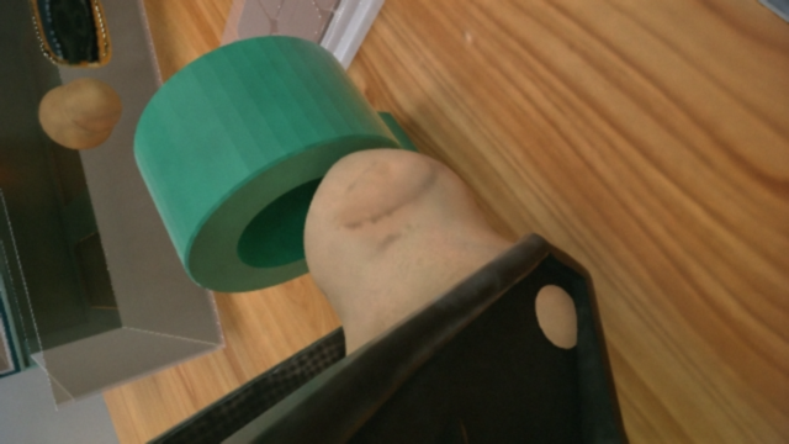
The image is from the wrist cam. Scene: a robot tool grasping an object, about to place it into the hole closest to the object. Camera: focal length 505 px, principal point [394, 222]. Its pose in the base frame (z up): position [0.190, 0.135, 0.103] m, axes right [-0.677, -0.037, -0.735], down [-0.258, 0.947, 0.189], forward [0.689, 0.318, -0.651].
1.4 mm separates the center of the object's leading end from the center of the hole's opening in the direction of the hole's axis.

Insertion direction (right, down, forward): [-0.52, -0.77, 0.37]
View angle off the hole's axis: 63.6°
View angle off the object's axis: 60.9°
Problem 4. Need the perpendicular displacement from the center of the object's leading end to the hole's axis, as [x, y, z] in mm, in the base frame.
[12.7, 17.2, -0.3]
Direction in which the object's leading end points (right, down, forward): [-0.51, -0.79, 0.35]
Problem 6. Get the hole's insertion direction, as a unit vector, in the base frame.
[0.80, -0.59, 0.00]
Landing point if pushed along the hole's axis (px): [341, 157]
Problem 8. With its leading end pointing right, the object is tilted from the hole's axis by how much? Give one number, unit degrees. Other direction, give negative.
1.2
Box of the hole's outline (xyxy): [236, 173, 371, 267]
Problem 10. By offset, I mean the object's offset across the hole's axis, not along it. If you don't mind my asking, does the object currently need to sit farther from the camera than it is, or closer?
farther
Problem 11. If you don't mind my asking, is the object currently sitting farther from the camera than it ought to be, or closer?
closer
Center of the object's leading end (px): [345, 162]
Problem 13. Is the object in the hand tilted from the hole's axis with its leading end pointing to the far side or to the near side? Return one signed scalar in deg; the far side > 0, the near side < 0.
-1.1
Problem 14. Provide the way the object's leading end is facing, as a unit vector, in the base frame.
[0.79, -0.62, 0.00]
